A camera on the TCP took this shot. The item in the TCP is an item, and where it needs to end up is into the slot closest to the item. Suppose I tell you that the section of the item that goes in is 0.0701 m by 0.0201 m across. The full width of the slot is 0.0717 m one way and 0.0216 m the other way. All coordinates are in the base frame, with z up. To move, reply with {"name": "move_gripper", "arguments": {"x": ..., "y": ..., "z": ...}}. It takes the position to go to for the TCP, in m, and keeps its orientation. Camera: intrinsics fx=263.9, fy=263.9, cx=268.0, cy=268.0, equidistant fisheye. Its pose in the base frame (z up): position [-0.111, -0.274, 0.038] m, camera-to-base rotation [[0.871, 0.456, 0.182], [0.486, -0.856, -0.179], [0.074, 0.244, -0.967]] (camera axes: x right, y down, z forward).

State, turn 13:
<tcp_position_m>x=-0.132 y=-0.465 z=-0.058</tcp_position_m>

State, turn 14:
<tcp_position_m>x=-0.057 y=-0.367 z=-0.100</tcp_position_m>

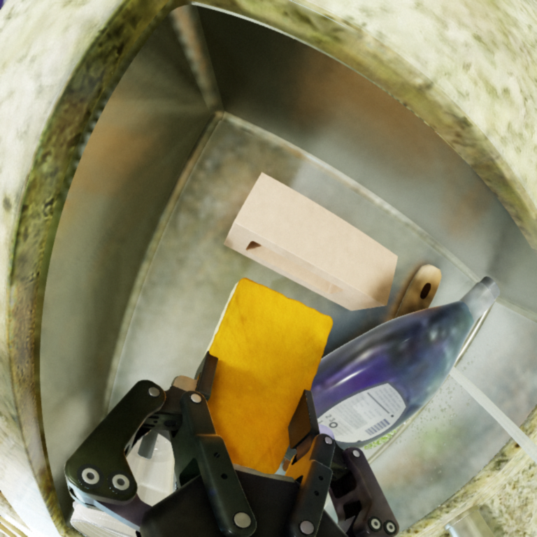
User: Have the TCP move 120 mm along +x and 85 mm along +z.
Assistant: {"name": "move_gripper", "arguments": {"x": 0.063, "y": -0.367, "z": -0.015}}
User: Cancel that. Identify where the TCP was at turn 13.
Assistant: x=-0.132 y=-0.465 z=-0.058
